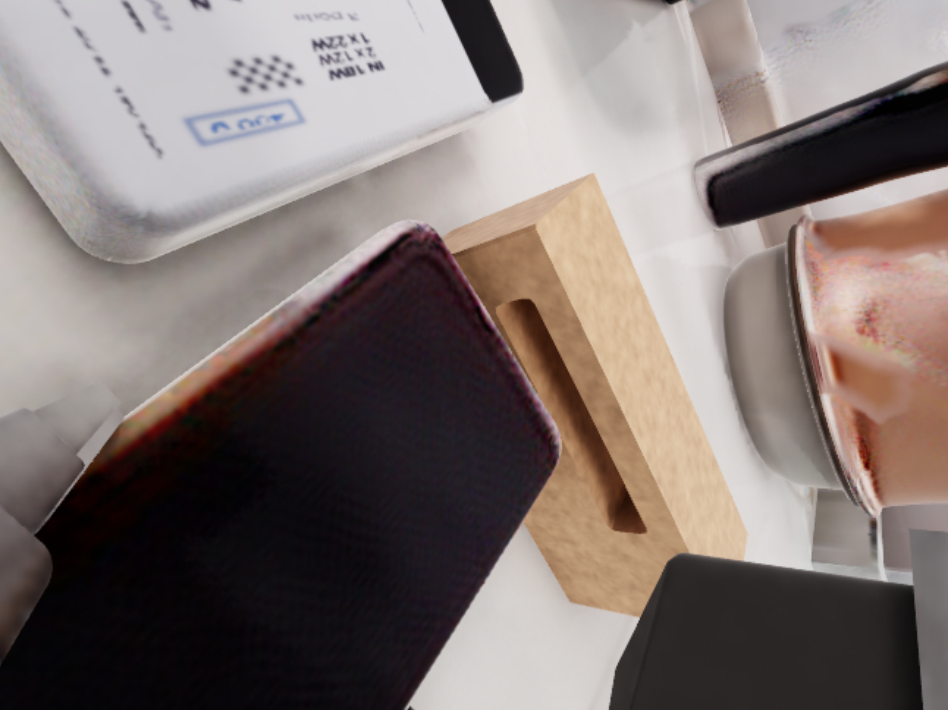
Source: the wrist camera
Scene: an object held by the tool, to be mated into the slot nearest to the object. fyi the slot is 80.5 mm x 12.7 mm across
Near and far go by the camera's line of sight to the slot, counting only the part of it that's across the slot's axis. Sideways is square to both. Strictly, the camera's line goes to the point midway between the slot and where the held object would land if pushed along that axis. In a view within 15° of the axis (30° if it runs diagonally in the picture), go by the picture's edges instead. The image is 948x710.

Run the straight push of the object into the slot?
No. Tilt the object's rear end 10° to the near side, pivoting on its leading end. Shift the object 31 mm right and 15 mm to the far side. Then slide it straight in.
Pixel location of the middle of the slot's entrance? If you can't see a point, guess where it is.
(574, 426)
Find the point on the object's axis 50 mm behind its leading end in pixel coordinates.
(356, 490)
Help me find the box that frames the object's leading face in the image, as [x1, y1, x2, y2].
[412, 219, 565, 433]
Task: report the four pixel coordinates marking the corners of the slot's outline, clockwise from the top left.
(492, 306), (531, 296), (649, 535), (610, 530)
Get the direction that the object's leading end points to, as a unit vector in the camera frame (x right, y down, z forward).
[0.57, -0.58, 0.58]
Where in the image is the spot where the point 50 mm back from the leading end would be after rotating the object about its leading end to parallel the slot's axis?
(365, 478)
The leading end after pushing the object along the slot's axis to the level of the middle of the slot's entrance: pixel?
(503, 326)
